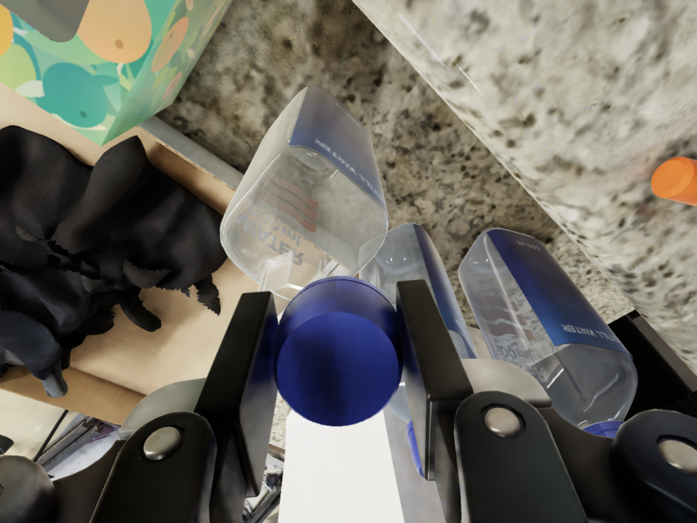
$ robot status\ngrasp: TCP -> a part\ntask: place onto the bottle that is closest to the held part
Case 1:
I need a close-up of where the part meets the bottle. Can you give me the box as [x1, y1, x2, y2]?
[180, 170, 520, 510]
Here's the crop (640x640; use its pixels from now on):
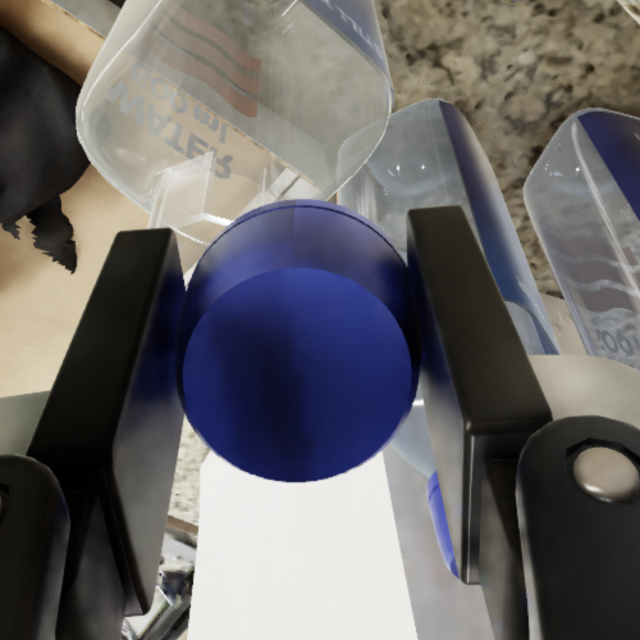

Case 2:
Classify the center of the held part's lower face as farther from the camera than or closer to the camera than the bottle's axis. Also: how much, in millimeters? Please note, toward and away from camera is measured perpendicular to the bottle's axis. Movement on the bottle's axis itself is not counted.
closer, 13 mm

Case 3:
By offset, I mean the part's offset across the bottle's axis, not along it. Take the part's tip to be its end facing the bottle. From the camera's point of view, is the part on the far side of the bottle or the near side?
The near side

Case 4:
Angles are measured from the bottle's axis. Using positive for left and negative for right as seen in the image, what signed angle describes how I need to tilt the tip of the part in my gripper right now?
4°

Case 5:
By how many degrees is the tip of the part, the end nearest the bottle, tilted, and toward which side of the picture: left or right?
4° to the right

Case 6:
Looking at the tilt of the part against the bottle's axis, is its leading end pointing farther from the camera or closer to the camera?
farther

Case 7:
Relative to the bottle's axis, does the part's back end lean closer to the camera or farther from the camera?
closer

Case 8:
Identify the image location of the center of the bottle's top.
(211, 270)

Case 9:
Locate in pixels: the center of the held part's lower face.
(300, 308)

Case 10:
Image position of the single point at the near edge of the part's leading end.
(315, 197)

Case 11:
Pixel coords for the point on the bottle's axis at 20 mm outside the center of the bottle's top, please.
(197, 367)

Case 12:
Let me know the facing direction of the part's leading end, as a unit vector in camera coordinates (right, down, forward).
[0.00, -0.16, 0.99]

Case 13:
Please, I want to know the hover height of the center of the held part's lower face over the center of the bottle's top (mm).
19 mm

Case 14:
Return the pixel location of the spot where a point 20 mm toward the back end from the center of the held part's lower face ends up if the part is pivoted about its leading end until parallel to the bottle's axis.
(300, 438)

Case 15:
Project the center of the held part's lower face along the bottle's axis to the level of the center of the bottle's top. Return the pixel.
(300, 217)
